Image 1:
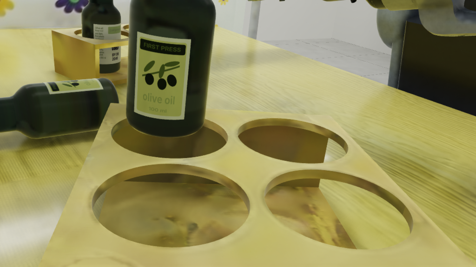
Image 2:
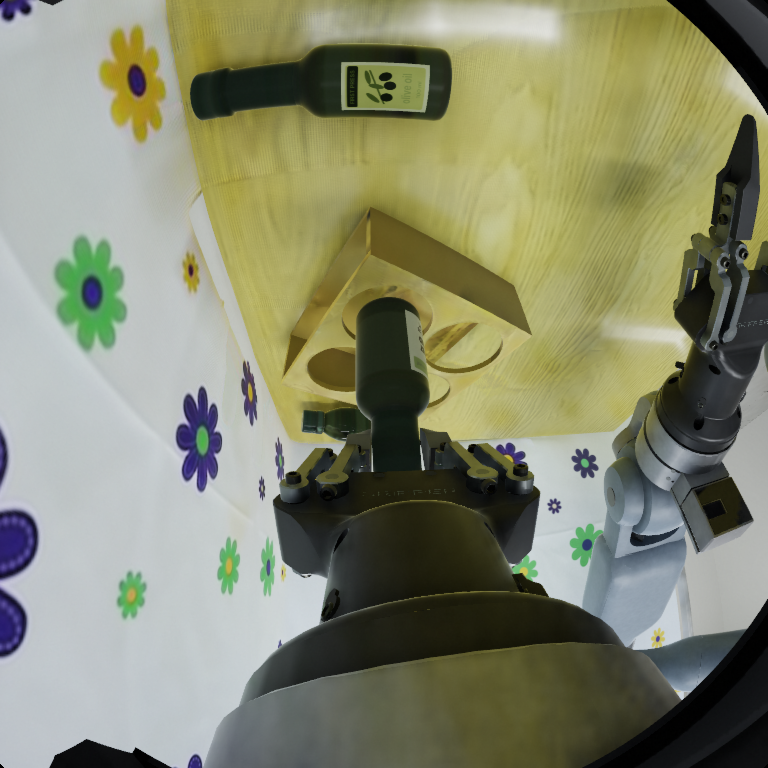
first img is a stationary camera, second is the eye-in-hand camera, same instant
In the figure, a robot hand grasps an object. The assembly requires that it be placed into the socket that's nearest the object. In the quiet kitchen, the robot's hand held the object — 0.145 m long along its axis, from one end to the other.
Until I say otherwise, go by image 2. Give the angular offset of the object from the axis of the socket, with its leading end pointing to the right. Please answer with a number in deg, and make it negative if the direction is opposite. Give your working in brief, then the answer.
Leading end at (387, 316)
50 mm back along its center line: (391, 372)
If it were straight, that would be at (390, 371)
The difference has a component of 0.8 px to the right
At about 1.53 px/mm, that's 0.8 / 1.53 = 0.5 mm
Its tail end leans asin(0.5 / 50) = 1° that way, so its leading end points to the left
Answer: -1
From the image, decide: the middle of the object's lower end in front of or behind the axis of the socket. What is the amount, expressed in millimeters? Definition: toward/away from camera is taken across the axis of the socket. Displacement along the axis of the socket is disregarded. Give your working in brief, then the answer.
Image 2: leading end at (387, 316), socket at (387, 319)
Image 1: leading end at (165, 124), socket at (170, 132)
Let g be the gap along the axis, d the offset away from image 2's camera, and s the offset to the right in image 2
s ≈ 0.3 mm
In image 2 it looks -2.6 mm out along the axis: 0.73 g + 0.68 d = -2.6
In image 1 it looks 4.8 mm out along the axis: 0.92 g - 0.33 d + 0.22 s = 4.8
Solving: g = 2.7 mm, d = -6.7 mm
Answer: In front, 6.7 mm
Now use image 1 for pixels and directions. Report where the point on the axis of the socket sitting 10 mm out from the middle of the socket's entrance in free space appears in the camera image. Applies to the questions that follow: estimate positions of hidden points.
(171, 117)
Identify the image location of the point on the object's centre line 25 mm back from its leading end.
(168, 85)
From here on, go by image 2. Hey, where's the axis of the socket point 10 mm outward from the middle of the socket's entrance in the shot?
(387, 329)
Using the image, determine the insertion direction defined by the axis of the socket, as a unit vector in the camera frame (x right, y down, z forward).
[-0.03, -0.84, 0.55]
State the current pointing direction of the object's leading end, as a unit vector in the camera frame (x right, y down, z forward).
[-0.04, -0.85, 0.53]
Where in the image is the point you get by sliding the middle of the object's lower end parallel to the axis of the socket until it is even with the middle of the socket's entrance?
(387, 313)
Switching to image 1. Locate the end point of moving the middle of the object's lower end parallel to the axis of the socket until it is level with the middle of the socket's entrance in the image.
(165, 128)
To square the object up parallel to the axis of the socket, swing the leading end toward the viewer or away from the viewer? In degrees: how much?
Toward, 1°
